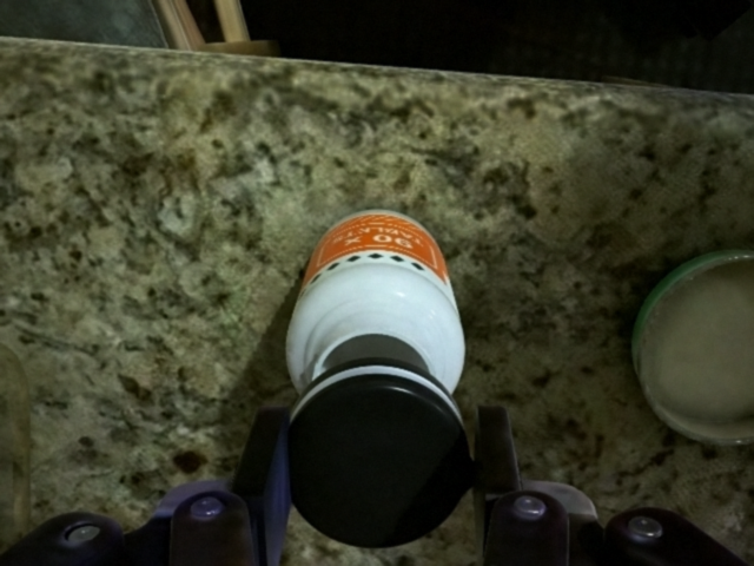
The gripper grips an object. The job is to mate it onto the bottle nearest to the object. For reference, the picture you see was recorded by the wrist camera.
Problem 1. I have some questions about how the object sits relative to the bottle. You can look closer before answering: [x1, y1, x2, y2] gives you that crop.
[160, 236, 490, 566]
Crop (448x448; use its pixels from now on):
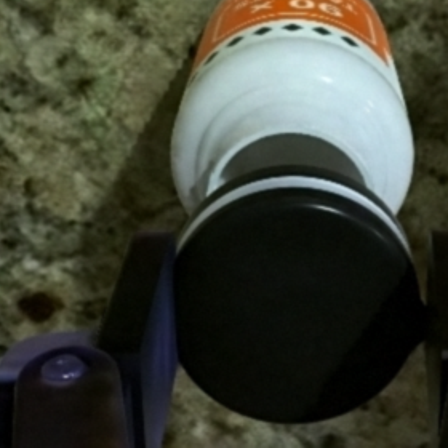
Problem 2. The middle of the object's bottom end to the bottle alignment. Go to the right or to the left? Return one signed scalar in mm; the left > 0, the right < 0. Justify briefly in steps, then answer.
Leading end at (292, 275), bottle at (290, 206)
Gap along the axis ≈ 22.9 mm
Pushed straight on, it lands at (293, 217)
Its miss has a component of 3.0 px to the right
Scale that way ≈ 5.36 px/mm
Offset = 3.0 / 5.36 = 0.6 mm
Final answer: 0.6
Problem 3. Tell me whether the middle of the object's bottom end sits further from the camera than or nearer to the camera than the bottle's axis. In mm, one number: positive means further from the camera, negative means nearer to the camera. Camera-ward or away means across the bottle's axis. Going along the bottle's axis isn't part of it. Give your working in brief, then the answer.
Leading end at (292, 275), bottle at (290, 206)
Gap along the axis ≈ 22.9 mm
Pushed straight on, it lands at (293, 217)
Its miss has a component of 11.4 px further from the camera
Scale that way ≈ 4.93 px/mm
Offset = 11.4 / 4.93 = 2.3 mm
Final answer: 2.3
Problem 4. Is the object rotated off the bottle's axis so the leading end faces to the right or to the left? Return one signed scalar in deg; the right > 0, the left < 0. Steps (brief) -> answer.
Leading end at (292, 275)
10 mm back along its center line: (292, 304)
If it were straight, that would be at (291, 305)
The difference has a component of 1.2 px to the right
At about 6.31 px/mm, that's 1.2 / 6.31 = 0.2 mm
Its rear end leans asin(0.2 / 10) = 1° that way, so its leading end points to the left
Final answer: -1
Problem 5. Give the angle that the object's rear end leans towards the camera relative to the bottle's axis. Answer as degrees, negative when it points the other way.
0
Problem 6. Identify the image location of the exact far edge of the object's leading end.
(289, 381)
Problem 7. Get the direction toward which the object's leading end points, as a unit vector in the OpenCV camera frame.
[-0.01, -0.28, 0.96]
